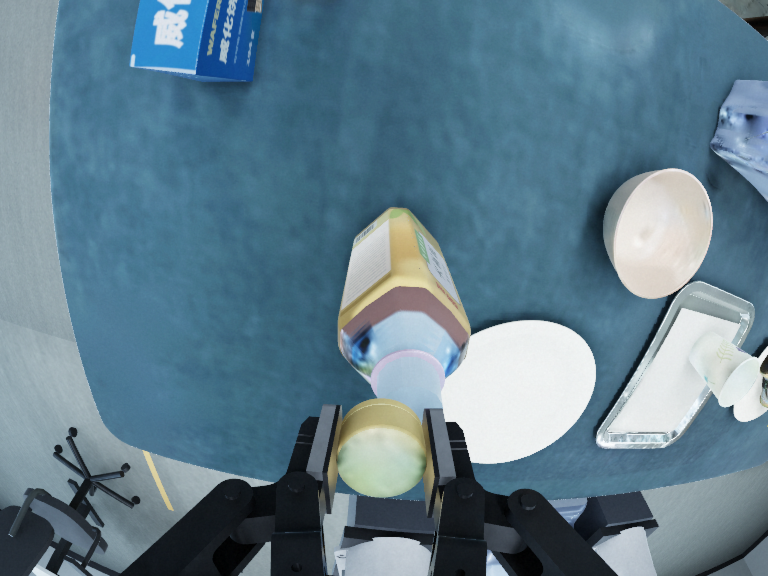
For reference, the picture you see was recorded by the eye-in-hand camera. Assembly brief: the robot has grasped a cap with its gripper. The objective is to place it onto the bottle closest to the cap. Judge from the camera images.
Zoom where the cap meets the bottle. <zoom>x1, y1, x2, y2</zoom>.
<zoom>220, 300, 450, 530</zoom>
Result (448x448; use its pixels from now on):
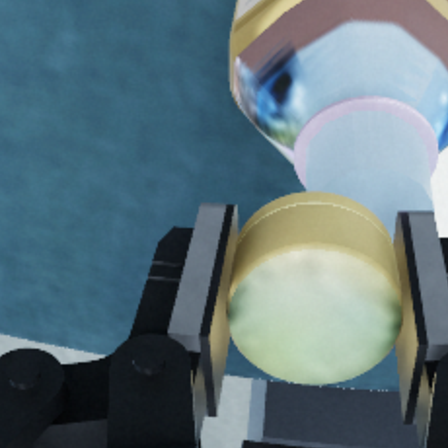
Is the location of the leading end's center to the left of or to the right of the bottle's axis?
Left
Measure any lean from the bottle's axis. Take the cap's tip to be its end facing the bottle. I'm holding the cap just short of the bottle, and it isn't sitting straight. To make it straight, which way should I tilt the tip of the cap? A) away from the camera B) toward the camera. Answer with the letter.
B
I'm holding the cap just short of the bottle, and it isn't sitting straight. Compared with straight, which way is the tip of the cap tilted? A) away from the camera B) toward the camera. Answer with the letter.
A
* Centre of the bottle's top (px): (371, 216)
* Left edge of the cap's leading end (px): (234, 262)
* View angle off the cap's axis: 31.6°
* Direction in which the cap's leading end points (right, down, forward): [0.00, -0.17, 0.99]
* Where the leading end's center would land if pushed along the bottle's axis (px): (315, 216)
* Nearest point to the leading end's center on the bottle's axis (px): (374, 260)
